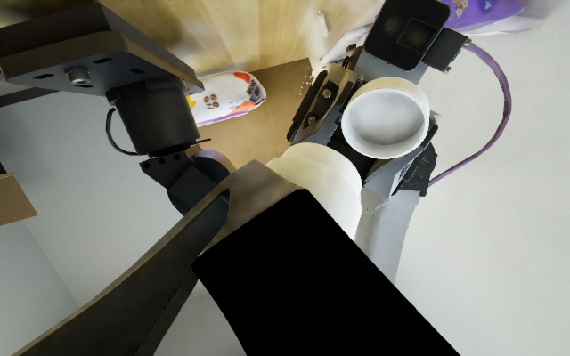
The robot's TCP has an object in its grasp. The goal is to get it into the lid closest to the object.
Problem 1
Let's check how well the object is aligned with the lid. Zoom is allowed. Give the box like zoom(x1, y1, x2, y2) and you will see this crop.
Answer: zoom(190, 30, 460, 300)
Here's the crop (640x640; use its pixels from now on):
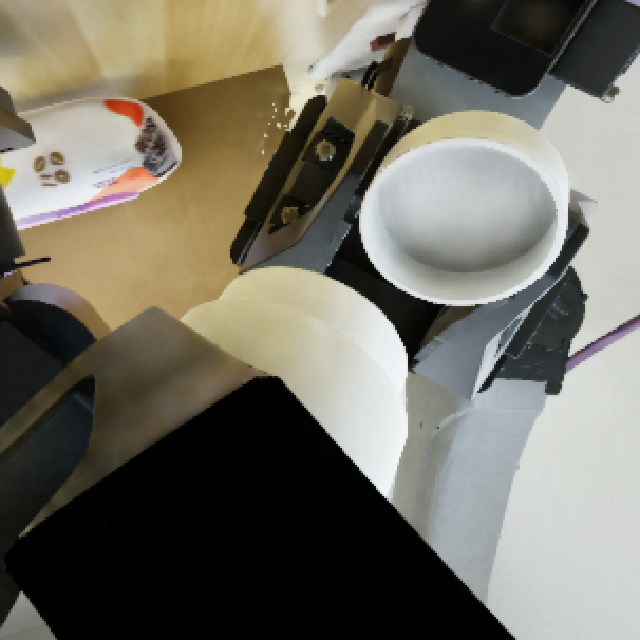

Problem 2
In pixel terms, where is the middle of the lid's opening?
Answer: [454, 230]

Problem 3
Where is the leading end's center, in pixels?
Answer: [306, 346]

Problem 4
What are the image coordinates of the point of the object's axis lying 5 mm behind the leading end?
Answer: [293, 371]

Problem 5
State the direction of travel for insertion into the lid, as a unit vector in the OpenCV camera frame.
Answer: [0.42, -0.67, 0.61]

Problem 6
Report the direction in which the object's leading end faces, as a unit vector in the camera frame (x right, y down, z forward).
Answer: [0.45, -0.70, 0.55]

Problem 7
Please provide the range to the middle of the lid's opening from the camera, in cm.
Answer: 10.5 cm

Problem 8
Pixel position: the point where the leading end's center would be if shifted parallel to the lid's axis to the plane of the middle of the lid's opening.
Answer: [368, 219]

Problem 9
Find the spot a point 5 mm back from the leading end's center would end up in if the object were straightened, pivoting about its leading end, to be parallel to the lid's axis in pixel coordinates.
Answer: [294, 370]

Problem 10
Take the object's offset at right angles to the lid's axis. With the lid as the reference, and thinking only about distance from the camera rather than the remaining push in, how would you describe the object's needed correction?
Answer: Closer to the camera

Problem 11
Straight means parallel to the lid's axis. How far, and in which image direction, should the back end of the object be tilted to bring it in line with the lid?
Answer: 2° to the right

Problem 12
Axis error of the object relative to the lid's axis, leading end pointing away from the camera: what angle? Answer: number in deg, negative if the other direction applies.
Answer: -4

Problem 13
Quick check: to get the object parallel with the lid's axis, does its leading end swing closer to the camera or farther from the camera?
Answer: farther

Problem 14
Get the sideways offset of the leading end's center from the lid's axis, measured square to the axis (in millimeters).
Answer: 15.0 mm
